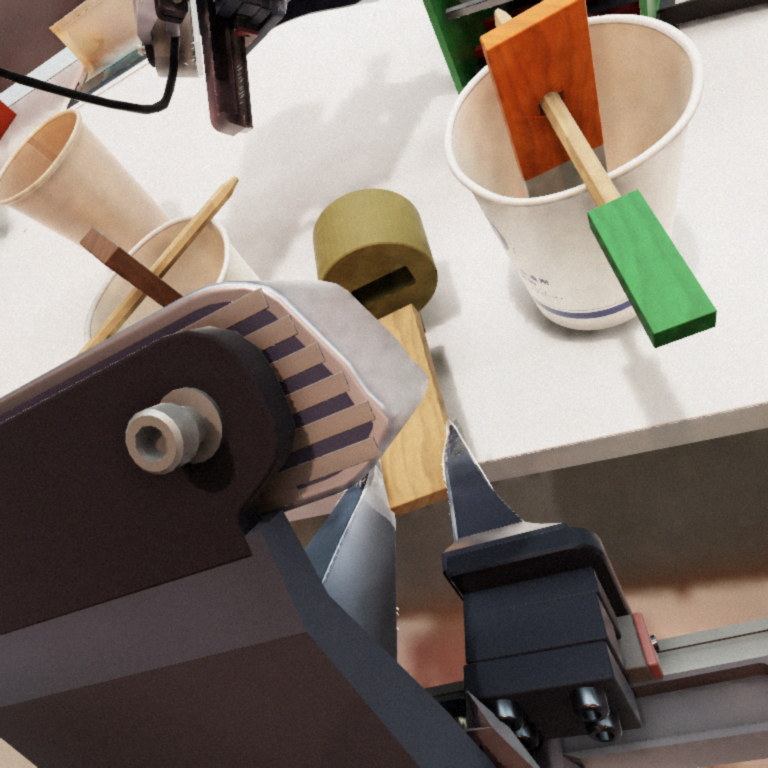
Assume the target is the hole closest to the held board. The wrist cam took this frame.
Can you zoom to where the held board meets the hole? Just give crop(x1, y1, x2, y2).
crop(220, 230, 590, 600)
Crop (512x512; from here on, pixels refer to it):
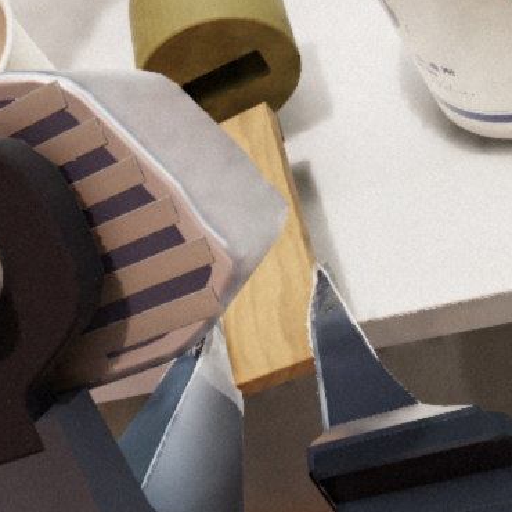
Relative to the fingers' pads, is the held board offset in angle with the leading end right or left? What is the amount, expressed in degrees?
left, 2.1°
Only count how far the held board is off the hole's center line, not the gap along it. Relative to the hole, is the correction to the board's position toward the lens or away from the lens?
Toward the lens
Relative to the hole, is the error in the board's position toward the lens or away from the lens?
Away from the lens
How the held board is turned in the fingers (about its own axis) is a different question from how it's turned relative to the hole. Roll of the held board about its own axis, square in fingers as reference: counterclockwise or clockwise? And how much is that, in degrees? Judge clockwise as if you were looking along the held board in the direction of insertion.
counterclockwise, 1.2°
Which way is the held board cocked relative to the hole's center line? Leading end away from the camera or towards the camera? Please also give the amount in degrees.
away, 2.5°
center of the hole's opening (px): (220, 82)
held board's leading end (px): (232, 126)
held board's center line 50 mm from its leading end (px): (263, 267)
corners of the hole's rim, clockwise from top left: (168, 91), (257, 48), (273, 72), (187, 113)
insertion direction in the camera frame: [-0.16, -0.82, 0.55]
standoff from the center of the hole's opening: 12.5 mm
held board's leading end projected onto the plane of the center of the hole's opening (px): (225, 96)
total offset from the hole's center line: 6.3 mm
